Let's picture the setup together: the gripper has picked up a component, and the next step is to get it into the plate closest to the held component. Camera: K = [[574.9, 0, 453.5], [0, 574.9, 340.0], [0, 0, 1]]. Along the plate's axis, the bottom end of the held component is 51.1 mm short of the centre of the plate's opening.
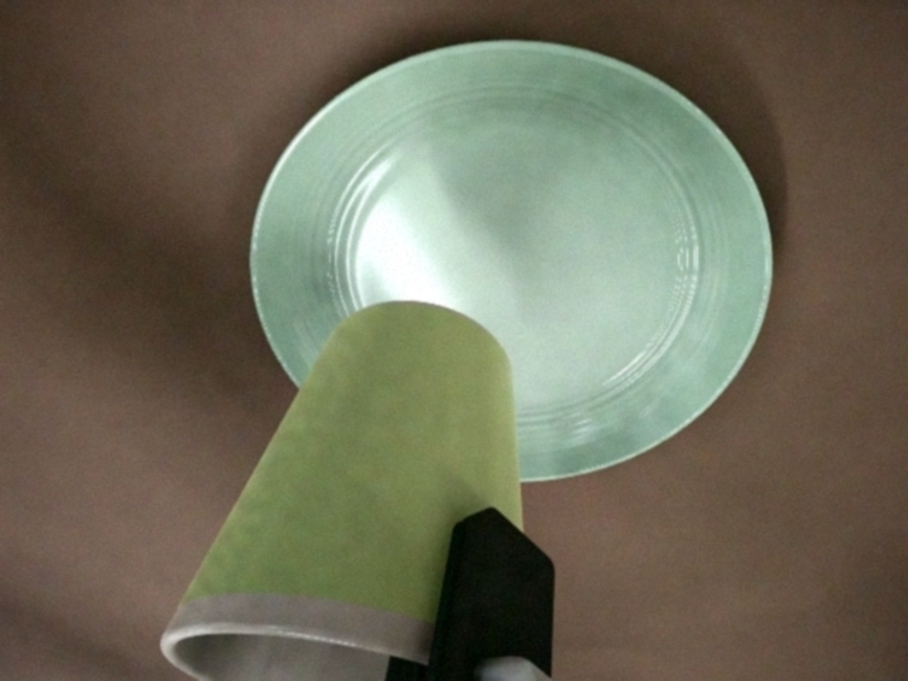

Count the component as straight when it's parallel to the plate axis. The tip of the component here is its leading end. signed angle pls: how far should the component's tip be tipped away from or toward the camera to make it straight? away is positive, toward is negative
+9.8°

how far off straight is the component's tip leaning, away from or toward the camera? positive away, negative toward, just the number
-9.8°

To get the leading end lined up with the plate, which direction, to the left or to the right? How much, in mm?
right, 25.1 mm

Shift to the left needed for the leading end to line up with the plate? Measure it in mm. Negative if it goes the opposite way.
-25.1

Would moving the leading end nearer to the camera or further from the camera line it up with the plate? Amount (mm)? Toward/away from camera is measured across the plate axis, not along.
further, 16.0 mm

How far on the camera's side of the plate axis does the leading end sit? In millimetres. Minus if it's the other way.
16.0
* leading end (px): x=421, y=363
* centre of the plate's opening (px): x=499, y=319
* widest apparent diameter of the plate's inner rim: 508 px
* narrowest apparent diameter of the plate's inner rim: 426 px
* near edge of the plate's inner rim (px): x=544, y=51
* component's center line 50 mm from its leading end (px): x=386, y=512
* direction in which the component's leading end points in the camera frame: [0.13, -0.73, 0.67]
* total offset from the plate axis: 29.7 mm
